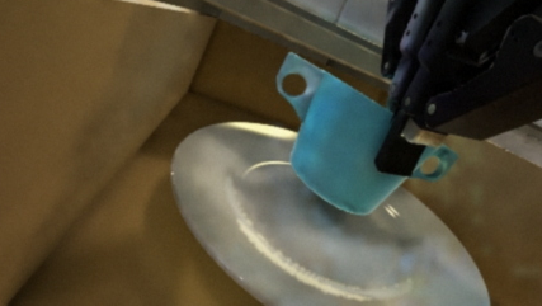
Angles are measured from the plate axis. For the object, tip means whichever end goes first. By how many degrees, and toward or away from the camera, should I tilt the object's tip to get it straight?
5 degrees, away from the camera.
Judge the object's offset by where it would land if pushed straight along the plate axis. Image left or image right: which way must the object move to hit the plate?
Image right
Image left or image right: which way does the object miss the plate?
Image left
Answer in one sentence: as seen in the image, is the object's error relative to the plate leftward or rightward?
Its error is leftward.
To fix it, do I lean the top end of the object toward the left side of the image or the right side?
Left side
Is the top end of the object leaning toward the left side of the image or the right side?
Right side
